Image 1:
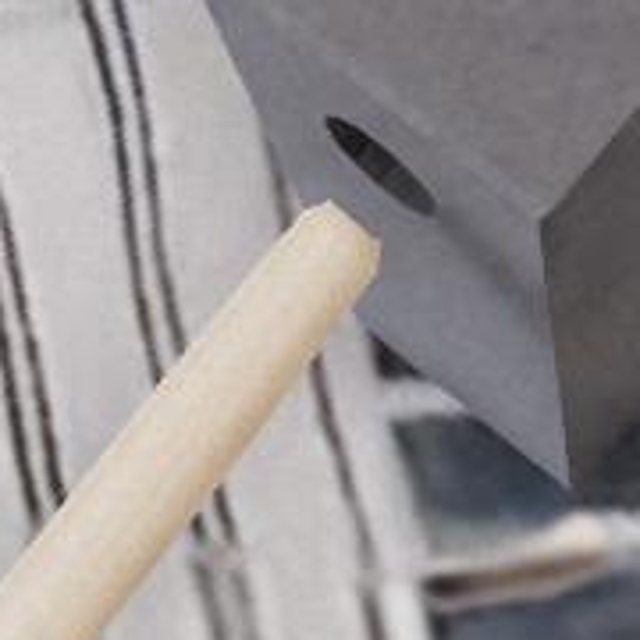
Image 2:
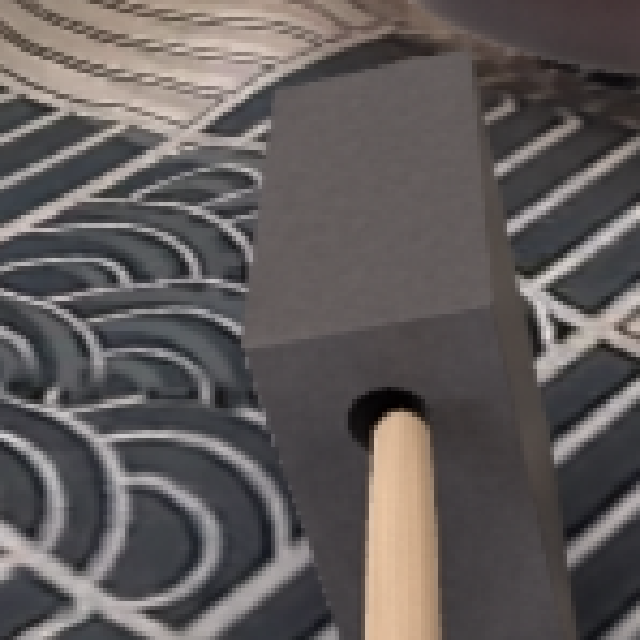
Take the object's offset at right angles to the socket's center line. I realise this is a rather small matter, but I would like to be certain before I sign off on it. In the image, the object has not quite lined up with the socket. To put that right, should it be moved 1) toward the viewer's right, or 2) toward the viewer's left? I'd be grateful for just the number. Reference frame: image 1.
2
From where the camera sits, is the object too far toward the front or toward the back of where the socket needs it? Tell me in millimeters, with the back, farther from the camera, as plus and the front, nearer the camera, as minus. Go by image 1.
-2.1 mm
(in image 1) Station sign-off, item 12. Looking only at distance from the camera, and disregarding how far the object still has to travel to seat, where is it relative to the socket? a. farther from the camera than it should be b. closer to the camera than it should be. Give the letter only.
b
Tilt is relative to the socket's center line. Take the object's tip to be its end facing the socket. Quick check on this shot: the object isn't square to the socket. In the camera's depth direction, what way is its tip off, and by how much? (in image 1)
Toward the camera, 11.6°
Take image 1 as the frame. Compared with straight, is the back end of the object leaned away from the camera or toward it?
Away from the camera
